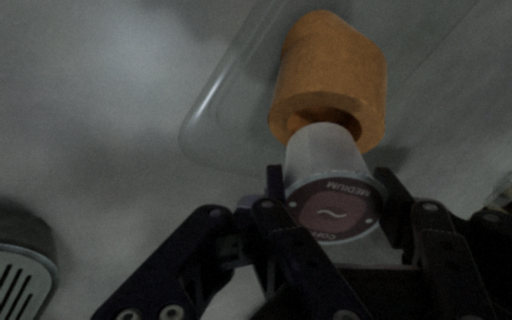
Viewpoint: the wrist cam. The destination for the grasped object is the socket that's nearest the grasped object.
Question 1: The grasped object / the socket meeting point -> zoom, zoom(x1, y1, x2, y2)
zoom(240, 20, 450, 230)
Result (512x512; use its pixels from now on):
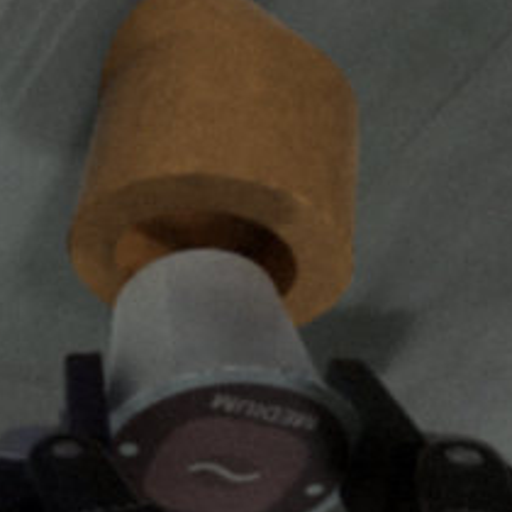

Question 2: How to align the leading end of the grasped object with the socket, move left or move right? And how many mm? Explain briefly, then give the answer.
Leading end at (195,314), socket at (204,267)
Gap along the axis ≈ 13.1 mm
Pushed straight in, it lands at (202,266)
Its miss has a component of 1.9 px left
Scale that way ≈ 4.43 px/mm
Offset = 1.9 / 4.43 = 0.4 mm
Answer: Right, 0.4 mm

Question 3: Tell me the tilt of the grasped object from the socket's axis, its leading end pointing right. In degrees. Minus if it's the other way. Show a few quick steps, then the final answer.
Leading end at (195,314)
30 mm back along its center line: (213,414)
If it were straight, that would be at (176,437)
The difference has a component of 32.1 px right
At about 5.1 px/mm, that's 32.1 / 5.1 = 6.3 mm
Its tail end leans asin(6.3 / 30) = 12° that way, so its leading end points left
Answer: -12

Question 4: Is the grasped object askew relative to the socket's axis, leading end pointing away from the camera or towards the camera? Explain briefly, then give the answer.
If it were straight, the grasped object would be seen about 58° from end-on
It's seen about 41° from end-on
Its tail end leans 58 - 41 = 17° towards the camera, so its leading end points away from the camera
Answer: Away
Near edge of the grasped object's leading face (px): (198,247)
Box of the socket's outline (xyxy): [115, 209, 297, 316]
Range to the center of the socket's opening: 19.6 cm
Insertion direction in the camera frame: [0.21, -0.85, 0.48]
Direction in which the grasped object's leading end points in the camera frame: [0.02, -0.67, 0.74]
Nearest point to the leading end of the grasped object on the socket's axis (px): (196,315)
